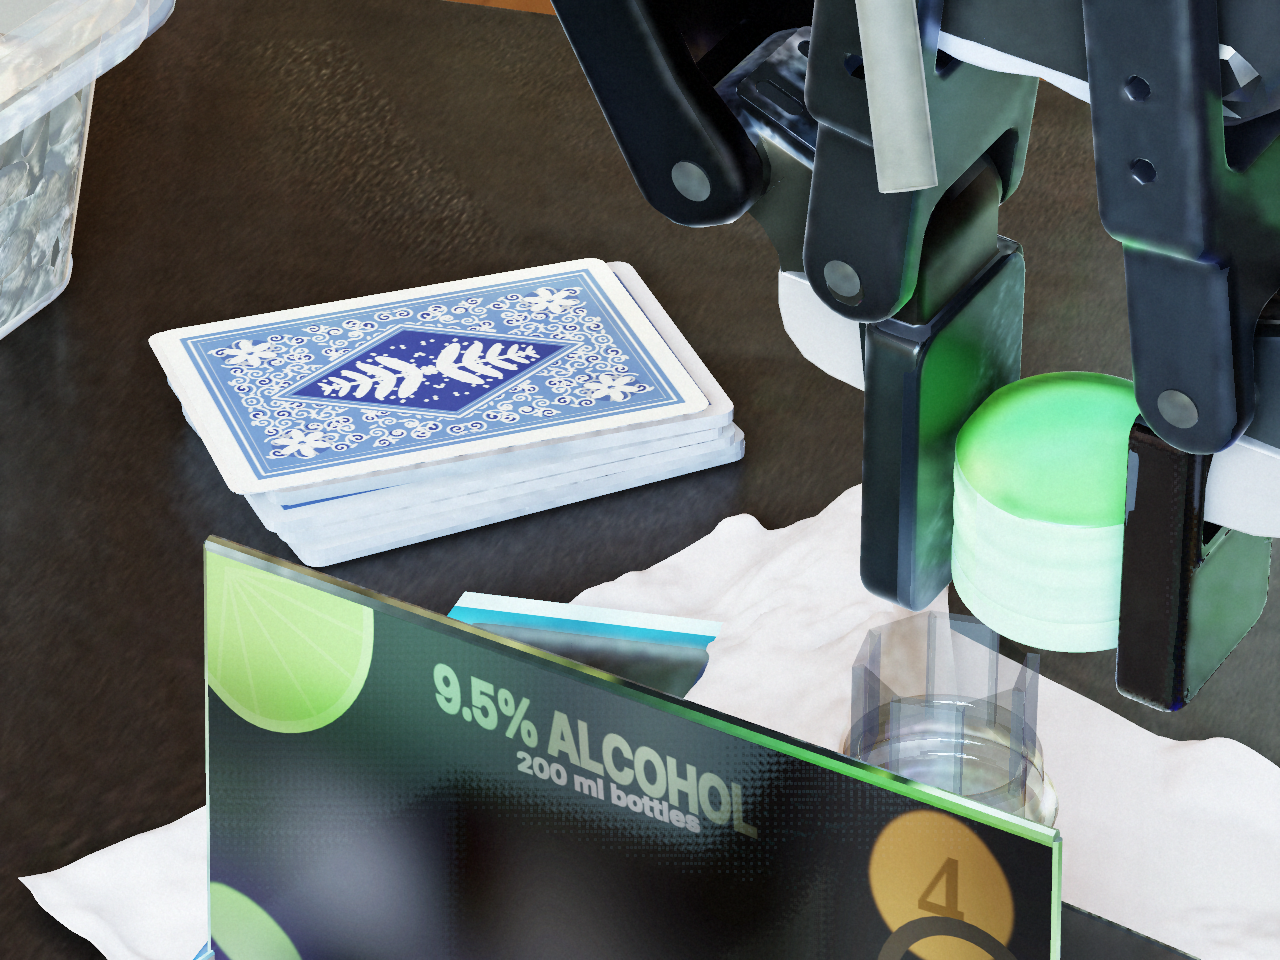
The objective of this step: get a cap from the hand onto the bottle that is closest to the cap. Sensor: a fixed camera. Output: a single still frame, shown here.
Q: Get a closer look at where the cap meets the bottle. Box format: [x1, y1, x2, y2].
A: [620, 160, 1280, 820]
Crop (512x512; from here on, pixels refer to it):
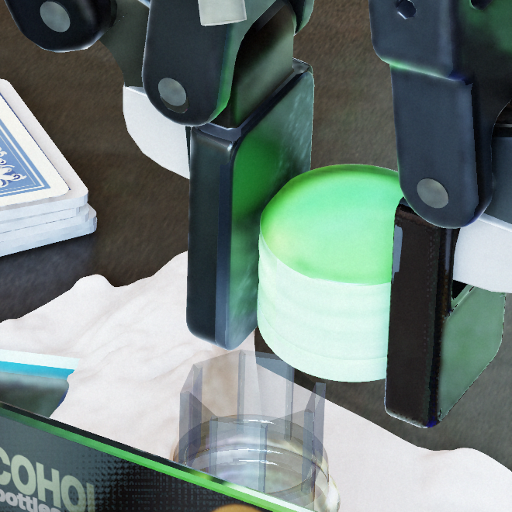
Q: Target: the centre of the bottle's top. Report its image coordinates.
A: (252, 388)
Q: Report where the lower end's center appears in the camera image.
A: (351, 319)
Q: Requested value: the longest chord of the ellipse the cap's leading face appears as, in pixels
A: 188 px
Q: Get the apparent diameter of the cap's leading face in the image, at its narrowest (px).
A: 125 px
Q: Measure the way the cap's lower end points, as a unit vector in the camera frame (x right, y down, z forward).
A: [0.03, 0.76, 0.65]
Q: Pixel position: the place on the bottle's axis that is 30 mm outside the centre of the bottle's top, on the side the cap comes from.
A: (258, 203)
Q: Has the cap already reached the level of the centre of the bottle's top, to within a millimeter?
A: No
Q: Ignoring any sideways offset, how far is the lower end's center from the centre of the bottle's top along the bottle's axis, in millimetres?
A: 14.1 mm
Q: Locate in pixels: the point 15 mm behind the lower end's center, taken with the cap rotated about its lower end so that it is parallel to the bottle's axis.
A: (355, 225)
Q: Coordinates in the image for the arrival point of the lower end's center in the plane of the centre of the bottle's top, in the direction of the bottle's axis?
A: (346, 405)
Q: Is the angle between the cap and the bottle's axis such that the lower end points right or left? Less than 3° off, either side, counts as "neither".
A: neither
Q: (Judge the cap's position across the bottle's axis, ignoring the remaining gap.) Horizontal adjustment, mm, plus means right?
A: -13.2 mm
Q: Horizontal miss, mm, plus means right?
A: 13.2 mm
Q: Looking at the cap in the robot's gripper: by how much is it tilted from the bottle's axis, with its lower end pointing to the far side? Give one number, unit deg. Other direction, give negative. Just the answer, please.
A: 10.4
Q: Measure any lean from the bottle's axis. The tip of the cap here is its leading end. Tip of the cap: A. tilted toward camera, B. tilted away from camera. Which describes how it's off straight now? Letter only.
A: B
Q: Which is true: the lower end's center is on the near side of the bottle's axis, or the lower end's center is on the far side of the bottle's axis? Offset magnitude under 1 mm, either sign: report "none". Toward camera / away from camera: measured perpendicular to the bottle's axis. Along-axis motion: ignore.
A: Near side
